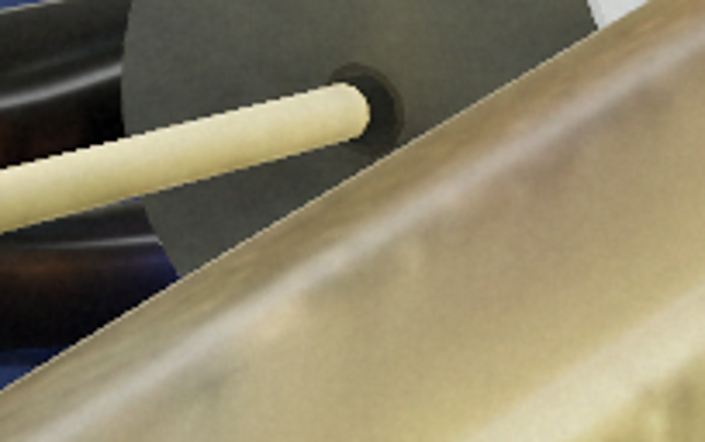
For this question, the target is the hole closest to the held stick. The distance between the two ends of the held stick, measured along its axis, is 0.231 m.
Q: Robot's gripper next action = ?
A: It's lined up and straight, so slide it straight in.
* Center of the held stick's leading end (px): (345, 111)
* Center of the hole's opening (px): (362, 109)
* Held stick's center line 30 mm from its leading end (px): (92, 182)
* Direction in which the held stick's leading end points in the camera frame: [0.50, -0.20, 0.84]
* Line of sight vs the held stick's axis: 34 deg
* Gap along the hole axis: 3 mm
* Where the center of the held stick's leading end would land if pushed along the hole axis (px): (365, 106)
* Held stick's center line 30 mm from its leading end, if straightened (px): (99, 167)
